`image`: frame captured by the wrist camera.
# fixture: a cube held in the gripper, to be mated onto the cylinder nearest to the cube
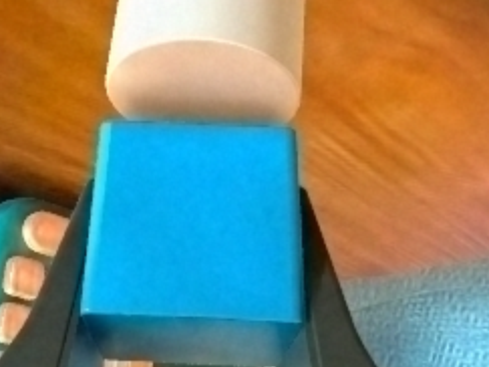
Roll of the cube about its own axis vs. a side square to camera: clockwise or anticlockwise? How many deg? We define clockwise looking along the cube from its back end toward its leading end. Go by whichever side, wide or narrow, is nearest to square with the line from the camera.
0°
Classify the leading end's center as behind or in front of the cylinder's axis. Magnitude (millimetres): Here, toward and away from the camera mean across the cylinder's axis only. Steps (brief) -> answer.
Leading end at (196, 167), cylinder at (201, 99)
Gap along the axis ≈ 3.9 mm
Pushed straight on, it lands at (198, 146)
Its miss has a component of 47.1 px away from the viewer
Scale that way ≈ 3.22 px/mm
Offset = 47.1 / 3.22 = 14.6 mm
Answer: behind, 14.6 mm
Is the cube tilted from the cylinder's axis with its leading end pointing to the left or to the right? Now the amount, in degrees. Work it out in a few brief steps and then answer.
Leading end at (196, 167)
20 mm back along its center line: (191, 285)
If it were straight, that would be at (184, 285)
The difference has a component of 7.6 px to the right
At about 6.57 px/mm, that's 7.6 / 6.57 = 1.2 mm
Its back end leans asin(1.2 / 20) = 3° that way, so its leading end points to the left
Answer: left, 3°
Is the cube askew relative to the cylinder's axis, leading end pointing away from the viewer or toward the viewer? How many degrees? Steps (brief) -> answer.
If it were straight, the cube would be seen about 64° from end-on
It's seen about 63° from end-on
Its back end leans 64 - 63 = 1° toward the viewer, so its leading end points away from the viewer
Answer: away, 1°
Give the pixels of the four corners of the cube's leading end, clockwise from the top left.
(98, 118), (299, 125), (274, 207), (114, 201)
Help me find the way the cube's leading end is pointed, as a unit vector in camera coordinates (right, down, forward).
[0.04, -0.91, 0.40]
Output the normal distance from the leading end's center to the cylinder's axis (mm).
14.6 mm
